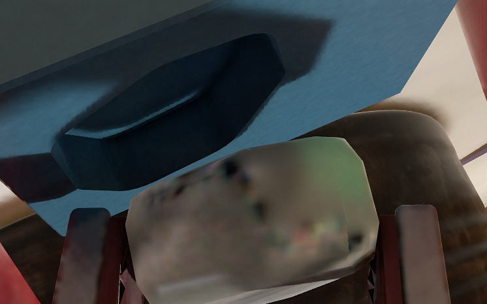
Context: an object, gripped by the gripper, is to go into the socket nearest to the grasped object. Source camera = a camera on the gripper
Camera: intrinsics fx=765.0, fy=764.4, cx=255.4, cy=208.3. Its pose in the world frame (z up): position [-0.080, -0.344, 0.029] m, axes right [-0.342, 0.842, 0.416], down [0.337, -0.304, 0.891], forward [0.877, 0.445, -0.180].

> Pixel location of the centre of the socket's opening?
(176, 127)
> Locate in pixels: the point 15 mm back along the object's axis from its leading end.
(263, 282)
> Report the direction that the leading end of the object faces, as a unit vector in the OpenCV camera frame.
[-0.23, -0.96, 0.19]
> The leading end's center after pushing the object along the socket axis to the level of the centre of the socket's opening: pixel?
(209, 117)
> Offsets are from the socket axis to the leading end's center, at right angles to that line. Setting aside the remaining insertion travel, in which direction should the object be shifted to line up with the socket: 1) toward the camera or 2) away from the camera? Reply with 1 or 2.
1
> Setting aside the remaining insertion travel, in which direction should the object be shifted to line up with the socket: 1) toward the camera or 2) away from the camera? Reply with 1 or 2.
1
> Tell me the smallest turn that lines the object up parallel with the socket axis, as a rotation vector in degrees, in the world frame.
[-11, -5, 0]
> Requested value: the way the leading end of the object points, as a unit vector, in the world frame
[-0.08, 0.18, -0.98]
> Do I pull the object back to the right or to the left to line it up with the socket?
left
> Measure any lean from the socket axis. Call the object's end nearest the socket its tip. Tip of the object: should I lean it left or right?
Left.
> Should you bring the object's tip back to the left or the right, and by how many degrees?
The left, 11.5°
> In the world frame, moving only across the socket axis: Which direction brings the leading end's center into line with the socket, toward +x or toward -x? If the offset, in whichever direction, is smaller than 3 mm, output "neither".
neither
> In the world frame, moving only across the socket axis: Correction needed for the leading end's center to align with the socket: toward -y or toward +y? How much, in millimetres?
-y, 5.5 mm
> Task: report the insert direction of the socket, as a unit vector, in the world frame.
[0.00, 0.00, -1.00]
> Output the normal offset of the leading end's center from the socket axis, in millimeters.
5.5 mm
